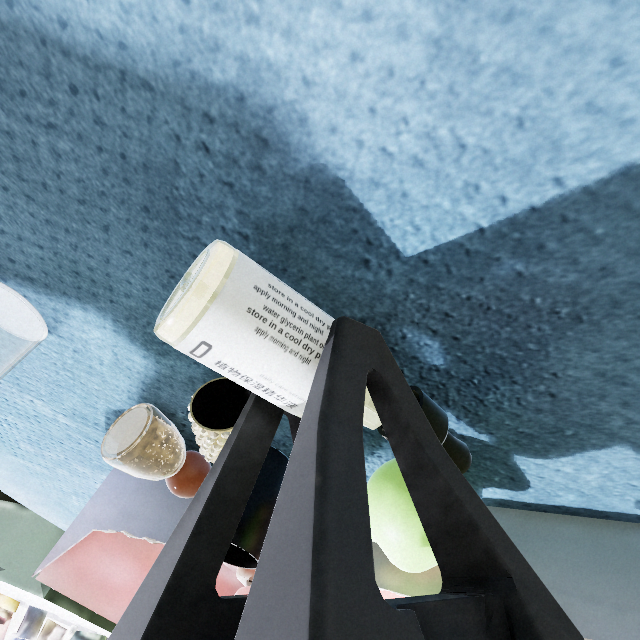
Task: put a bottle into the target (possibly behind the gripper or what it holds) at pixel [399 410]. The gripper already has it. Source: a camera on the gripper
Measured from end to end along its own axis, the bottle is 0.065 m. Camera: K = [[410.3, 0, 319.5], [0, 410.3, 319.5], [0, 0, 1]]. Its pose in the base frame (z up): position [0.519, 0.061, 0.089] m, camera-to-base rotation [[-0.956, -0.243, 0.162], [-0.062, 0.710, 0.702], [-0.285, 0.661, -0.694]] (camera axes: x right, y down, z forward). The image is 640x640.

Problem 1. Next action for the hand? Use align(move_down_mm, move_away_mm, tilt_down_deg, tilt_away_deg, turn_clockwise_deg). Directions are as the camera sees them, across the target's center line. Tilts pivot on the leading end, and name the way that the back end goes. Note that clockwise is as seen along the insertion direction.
align(-3.4, 0.3, -6, 6, 0)
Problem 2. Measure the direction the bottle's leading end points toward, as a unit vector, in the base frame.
[-0.78, 0.60, -0.14]
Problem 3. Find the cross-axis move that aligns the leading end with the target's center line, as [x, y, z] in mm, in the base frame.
[-1.3, -1.7, -2.7]
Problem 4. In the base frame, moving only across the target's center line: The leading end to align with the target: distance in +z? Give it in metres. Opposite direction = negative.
-0.0027
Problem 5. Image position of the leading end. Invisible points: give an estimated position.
(378, 407)
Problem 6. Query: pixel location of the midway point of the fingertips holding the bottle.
(321, 345)
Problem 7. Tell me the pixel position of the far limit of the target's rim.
(388, 401)
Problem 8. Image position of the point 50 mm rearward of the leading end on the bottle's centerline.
(236, 317)
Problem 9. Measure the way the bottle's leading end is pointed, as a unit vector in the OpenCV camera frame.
[0.75, 0.53, 0.39]
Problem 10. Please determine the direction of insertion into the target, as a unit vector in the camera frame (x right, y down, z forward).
[0.72, 0.63, 0.29]
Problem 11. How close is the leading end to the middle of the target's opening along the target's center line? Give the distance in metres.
0.0063 m
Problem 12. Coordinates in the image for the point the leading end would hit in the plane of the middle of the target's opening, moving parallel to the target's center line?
(392, 419)
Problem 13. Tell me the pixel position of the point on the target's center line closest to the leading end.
(385, 398)
